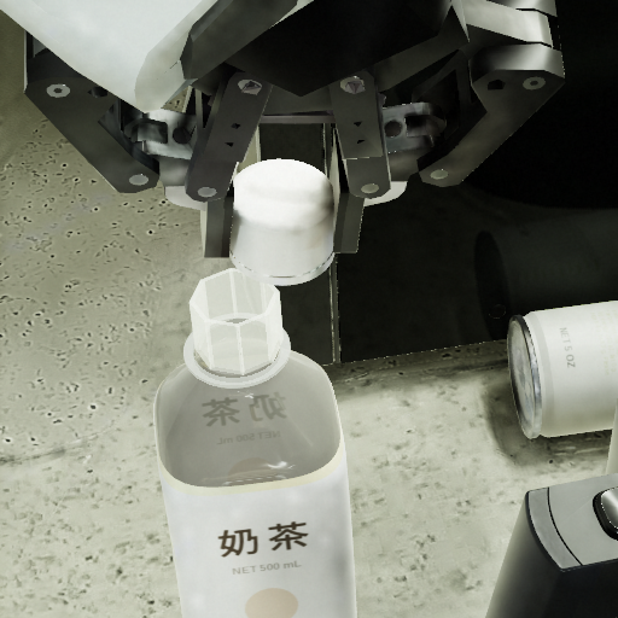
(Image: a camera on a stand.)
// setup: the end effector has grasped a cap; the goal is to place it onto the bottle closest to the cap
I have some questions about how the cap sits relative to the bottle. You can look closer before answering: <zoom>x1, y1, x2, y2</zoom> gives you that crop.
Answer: <zoom>160, 120, 470, 430</zoom>
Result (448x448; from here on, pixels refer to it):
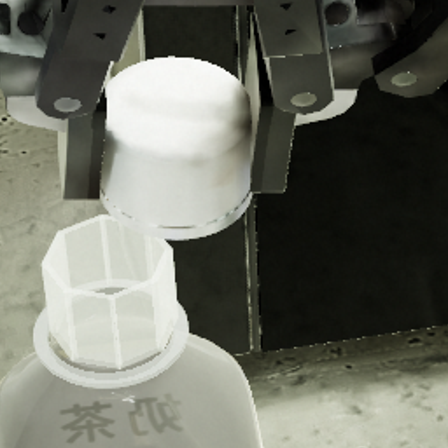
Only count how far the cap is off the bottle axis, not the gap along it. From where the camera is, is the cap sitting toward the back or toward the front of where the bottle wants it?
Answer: back
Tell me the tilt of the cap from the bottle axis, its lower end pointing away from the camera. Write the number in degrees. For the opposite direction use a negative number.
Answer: 3
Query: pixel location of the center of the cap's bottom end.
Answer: (175, 187)
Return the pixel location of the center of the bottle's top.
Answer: (107, 255)
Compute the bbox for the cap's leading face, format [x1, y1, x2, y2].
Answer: [98, 136, 252, 240]
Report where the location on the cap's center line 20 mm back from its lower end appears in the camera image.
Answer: (175, 113)
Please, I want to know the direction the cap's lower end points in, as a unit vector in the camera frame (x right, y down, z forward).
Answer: [-0.01, 0.72, 0.70]
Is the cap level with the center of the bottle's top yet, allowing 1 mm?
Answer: No
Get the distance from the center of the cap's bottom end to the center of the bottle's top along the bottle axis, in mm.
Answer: 8.7 mm
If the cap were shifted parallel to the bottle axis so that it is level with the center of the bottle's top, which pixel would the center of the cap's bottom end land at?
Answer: (177, 220)
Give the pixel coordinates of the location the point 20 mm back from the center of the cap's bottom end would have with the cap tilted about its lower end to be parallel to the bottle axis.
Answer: (169, 110)
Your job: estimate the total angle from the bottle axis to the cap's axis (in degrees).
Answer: 4°
